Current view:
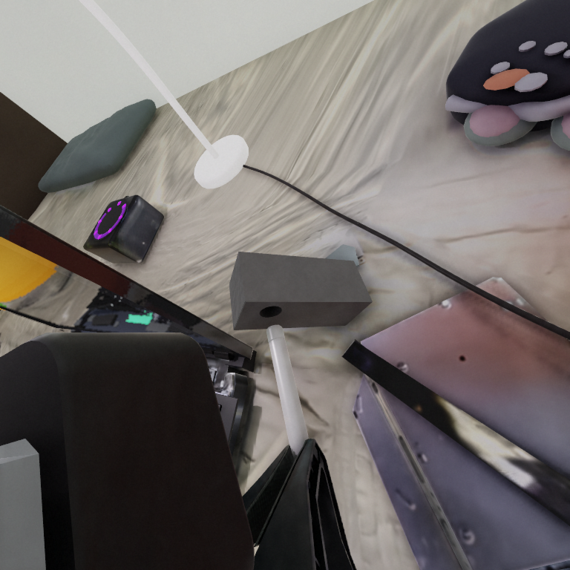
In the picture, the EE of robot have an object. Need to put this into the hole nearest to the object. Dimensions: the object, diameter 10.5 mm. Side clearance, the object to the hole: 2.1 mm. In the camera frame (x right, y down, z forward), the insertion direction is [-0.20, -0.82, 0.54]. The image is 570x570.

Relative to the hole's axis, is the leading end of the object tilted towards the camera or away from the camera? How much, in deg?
Towards, 1 degree
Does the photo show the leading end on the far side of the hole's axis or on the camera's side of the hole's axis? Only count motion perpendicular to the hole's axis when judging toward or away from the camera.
Far side
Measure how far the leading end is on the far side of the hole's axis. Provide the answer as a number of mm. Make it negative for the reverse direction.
5.0
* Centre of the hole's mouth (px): x=270, y=311
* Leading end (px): x=273, y=327
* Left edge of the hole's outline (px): x=259, y=314
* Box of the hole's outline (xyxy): [259, 306, 281, 317]
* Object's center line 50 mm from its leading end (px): x=292, y=412
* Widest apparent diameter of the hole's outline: 23 px
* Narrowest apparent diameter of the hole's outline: 11 px
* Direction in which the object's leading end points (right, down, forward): [-0.22, -0.82, 0.52]
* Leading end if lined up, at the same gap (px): x=273, y=324
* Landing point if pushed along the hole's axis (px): x=271, y=315
